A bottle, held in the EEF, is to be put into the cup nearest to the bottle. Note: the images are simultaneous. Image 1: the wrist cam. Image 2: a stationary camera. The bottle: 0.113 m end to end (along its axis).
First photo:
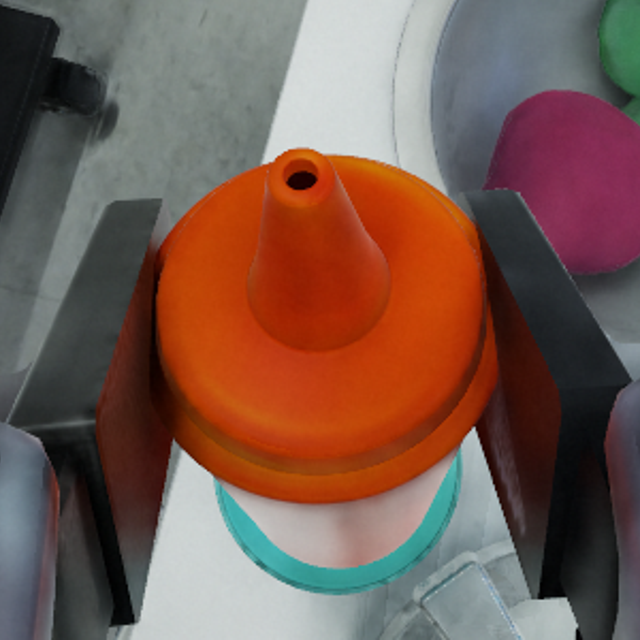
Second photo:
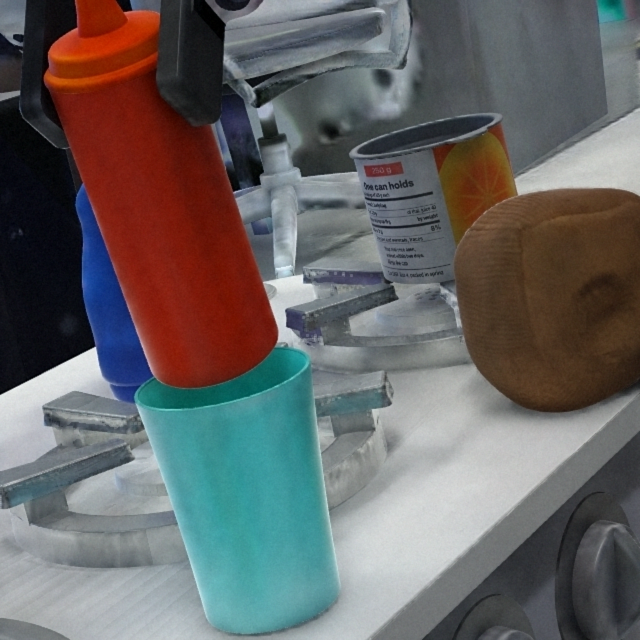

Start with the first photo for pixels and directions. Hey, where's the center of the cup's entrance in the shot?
(339, 465)
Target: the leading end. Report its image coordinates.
(340, 468)
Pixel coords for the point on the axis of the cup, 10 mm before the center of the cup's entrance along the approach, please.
(339, 470)
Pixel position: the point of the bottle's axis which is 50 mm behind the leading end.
(333, 402)
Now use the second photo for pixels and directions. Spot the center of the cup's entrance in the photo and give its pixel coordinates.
(222, 376)
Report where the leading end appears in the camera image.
(215, 351)
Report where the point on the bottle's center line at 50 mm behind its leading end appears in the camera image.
(158, 188)
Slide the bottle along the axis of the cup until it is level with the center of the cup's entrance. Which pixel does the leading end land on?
(221, 376)
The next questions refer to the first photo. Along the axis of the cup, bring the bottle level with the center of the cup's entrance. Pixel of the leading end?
(339, 464)
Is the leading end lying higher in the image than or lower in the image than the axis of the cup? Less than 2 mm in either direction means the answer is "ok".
ok
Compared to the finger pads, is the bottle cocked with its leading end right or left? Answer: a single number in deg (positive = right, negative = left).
2
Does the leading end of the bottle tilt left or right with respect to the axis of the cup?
right
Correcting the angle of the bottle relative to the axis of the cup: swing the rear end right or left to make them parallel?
right
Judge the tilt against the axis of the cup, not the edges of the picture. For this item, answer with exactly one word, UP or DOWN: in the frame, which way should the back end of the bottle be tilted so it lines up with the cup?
DOWN
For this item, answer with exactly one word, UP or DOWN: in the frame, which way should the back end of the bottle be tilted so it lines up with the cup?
DOWN
